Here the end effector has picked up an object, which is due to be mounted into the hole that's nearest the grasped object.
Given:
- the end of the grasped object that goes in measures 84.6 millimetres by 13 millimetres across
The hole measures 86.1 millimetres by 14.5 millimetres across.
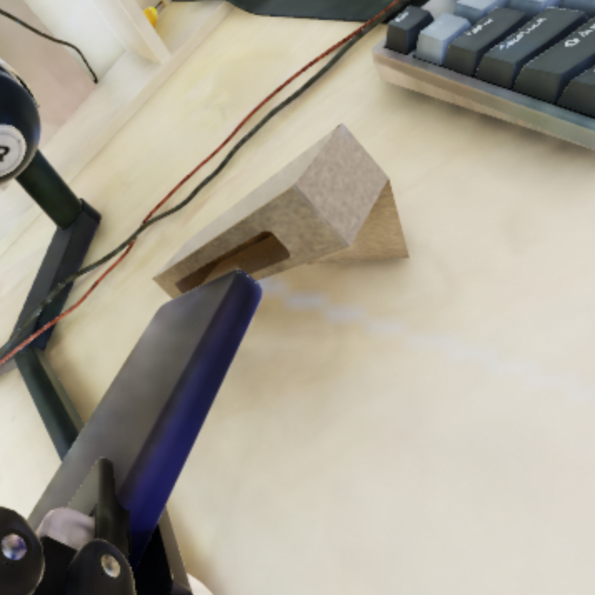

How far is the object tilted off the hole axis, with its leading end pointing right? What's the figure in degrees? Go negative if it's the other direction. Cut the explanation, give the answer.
-8
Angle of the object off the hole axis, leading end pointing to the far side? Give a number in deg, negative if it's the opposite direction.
-3
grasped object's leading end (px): (202, 294)
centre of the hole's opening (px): (218, 272)
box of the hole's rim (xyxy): [176, 234, 288, 297]
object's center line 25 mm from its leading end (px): (177, 339)
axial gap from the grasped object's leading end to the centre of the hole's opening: 16.2 mm
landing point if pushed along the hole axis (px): (220, 271)
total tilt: 9°
